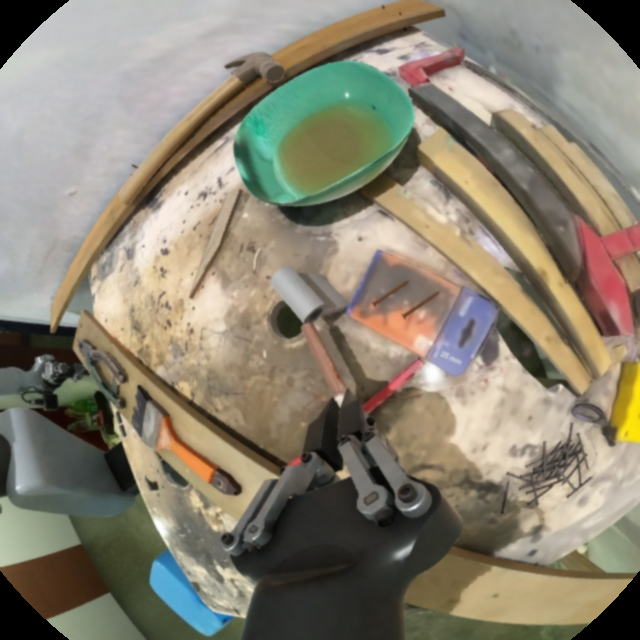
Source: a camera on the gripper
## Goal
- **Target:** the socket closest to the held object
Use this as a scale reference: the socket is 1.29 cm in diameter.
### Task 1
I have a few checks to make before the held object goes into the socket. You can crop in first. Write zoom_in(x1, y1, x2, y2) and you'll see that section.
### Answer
zoom_in(260, 270, 360, 370)
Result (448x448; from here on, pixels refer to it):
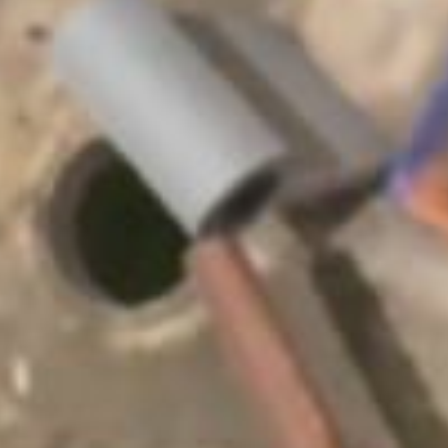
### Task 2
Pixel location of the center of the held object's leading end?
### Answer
(208, 245)
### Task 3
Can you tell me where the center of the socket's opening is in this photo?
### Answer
(248, 200)
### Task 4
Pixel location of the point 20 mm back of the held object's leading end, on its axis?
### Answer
(262, 354)
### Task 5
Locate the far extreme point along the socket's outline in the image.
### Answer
(256, 211)
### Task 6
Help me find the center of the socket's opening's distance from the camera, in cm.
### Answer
20.4 cm
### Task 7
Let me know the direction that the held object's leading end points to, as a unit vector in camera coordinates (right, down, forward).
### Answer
[-0.44, -0.84, 0.33]
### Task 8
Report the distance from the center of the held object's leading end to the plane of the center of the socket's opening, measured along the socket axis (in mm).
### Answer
2 mm
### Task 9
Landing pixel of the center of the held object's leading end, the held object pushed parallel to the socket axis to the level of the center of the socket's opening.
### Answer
(201, 236)
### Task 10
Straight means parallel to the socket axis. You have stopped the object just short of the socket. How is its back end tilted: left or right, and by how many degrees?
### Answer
Left, 12.9°
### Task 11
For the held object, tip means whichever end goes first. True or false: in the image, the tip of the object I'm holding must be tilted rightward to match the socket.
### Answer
False
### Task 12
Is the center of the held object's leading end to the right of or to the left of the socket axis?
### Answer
Left
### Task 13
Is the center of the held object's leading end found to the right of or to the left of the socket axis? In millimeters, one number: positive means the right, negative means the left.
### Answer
-10
